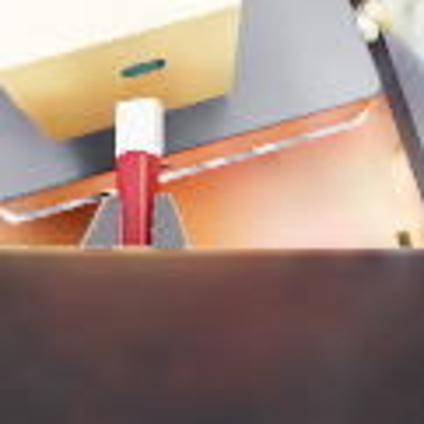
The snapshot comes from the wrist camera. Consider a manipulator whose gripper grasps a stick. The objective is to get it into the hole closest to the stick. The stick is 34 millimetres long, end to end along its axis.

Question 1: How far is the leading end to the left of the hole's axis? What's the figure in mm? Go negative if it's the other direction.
2
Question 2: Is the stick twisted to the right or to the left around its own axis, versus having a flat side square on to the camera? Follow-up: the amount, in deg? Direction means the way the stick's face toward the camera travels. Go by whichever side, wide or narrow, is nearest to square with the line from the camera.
Hard to tell from this view: probably between 44° left and 5° left. A closer look or another angle would help.
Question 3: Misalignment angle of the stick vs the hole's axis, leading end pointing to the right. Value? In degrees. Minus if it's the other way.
16
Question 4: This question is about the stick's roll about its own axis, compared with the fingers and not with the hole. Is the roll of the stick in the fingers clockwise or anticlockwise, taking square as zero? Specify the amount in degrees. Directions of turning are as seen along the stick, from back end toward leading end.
Hard to tell from this view: somewhere between 4° anticlockwise and 44° anticlockwise. I'd look again from closer, or from another side.
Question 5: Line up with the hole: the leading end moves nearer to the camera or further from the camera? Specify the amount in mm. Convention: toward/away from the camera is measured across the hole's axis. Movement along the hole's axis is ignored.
Hard to tell from this view: somewhere between 2 mm nearer and 9 mm further. A closer look or another angle would help.
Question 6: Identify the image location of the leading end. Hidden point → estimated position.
(139, 102)
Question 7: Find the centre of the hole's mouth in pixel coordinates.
(143, 68)
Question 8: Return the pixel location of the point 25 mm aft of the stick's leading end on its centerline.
(137, 237)
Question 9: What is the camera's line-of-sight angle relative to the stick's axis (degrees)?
76°
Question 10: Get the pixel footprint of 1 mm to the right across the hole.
4.9
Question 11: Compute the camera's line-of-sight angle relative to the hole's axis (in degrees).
74°
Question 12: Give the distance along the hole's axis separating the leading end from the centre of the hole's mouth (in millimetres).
8 mm
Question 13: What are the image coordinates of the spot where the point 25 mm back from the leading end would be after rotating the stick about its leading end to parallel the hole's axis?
(174, 232)
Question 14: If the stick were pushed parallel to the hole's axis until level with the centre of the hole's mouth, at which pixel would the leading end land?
(129, 64)
